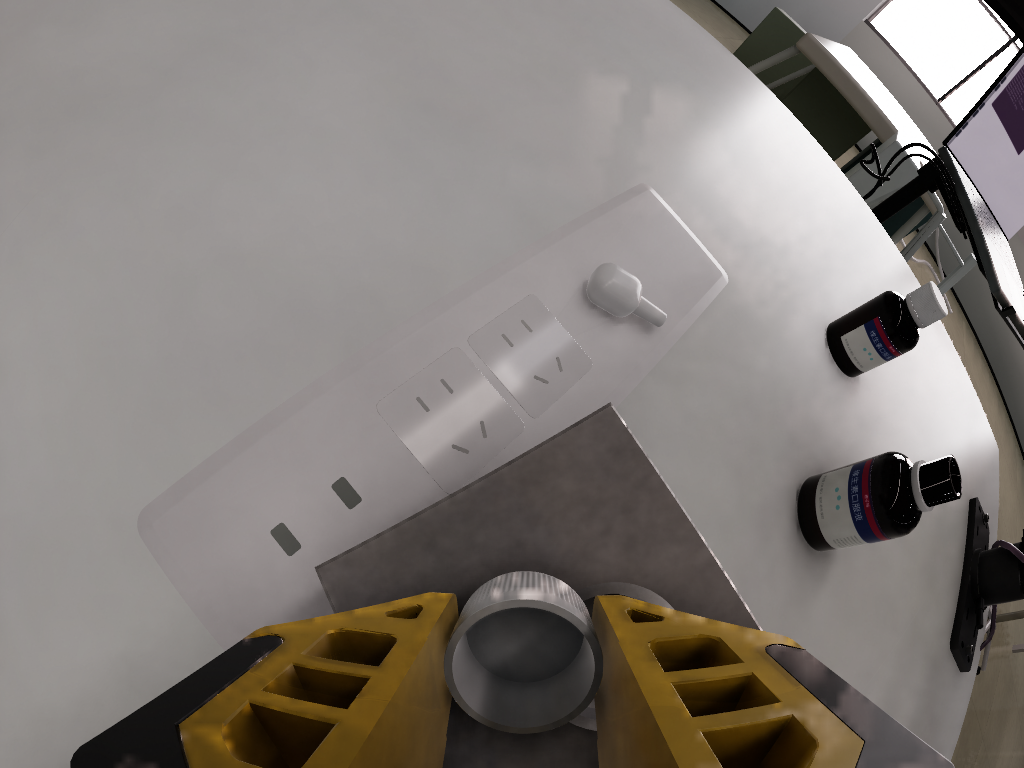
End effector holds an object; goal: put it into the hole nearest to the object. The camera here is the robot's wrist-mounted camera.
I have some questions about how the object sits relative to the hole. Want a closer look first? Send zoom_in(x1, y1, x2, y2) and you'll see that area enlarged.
zoom_in(230, 278, 720, 768)
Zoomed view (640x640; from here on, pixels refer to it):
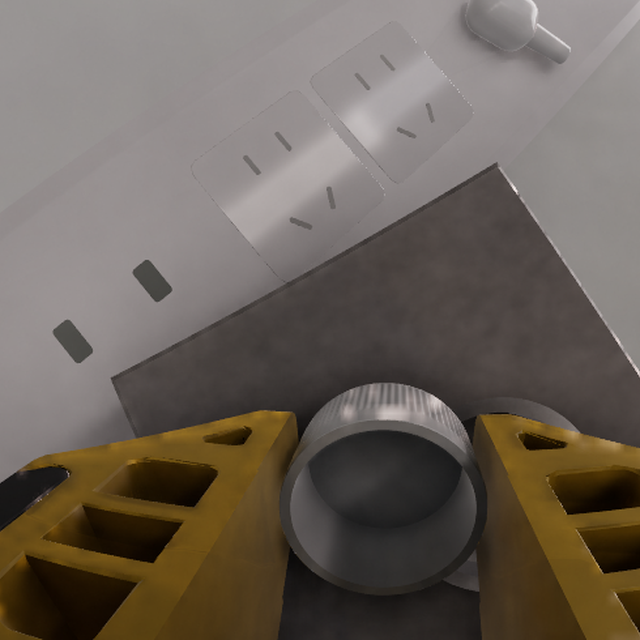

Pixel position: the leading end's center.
(385, 459)

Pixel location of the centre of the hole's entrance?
(499, 496)

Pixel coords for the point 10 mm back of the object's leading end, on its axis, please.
(384, 484)

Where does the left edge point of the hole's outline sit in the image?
(410, 499)

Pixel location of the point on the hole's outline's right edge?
(585, 489)

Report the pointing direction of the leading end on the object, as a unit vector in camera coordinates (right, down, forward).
[0.04, 0.12, 0.99]

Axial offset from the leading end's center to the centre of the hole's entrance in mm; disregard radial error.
Hard to tell when looking along the axis: about 4 to 17 mm. A look from the side would settle it.

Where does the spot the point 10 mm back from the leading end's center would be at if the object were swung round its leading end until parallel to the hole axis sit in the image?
(380, 464)

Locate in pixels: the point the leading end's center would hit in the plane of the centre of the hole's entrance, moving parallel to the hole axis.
(388, 456)

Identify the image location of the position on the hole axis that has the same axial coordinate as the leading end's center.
(503, 501)

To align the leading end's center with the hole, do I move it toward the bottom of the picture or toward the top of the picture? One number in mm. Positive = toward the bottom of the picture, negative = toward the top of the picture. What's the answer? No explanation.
7.6

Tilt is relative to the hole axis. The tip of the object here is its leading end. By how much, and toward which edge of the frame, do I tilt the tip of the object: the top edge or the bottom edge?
18° toward the bottom edge

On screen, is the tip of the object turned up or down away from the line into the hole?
up

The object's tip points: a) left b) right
a

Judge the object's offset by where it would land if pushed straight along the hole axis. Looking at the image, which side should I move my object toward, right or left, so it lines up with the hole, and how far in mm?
Right, 18.5 mm
